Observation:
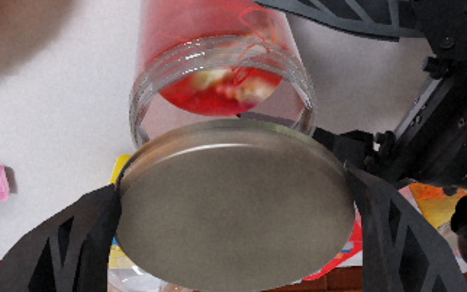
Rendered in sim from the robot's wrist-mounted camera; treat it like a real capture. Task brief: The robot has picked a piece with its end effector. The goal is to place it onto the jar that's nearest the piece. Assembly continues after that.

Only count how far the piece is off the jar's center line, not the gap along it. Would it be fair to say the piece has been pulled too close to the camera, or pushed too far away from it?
pulled

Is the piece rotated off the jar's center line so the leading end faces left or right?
Right

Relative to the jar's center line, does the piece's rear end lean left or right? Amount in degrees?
6 degrees left

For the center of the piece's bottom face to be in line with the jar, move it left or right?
Right

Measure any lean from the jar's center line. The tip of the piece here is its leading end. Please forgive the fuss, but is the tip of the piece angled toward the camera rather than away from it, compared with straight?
No

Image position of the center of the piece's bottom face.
(235,212)

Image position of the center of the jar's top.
(228,135)

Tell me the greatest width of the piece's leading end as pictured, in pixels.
238

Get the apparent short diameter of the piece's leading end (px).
156

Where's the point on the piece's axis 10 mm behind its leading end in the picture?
(234,235)

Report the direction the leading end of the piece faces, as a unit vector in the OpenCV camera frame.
[-0.05, -0.64, 0.77]

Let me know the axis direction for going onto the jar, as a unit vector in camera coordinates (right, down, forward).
[-0.16, -0.79, 0.59]

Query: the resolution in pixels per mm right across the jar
2.2

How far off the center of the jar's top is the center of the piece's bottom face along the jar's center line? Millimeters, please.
39.7 mm

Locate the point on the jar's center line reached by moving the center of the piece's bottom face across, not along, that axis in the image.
(238,217)

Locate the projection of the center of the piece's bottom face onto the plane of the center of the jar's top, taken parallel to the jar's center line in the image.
(224,129)
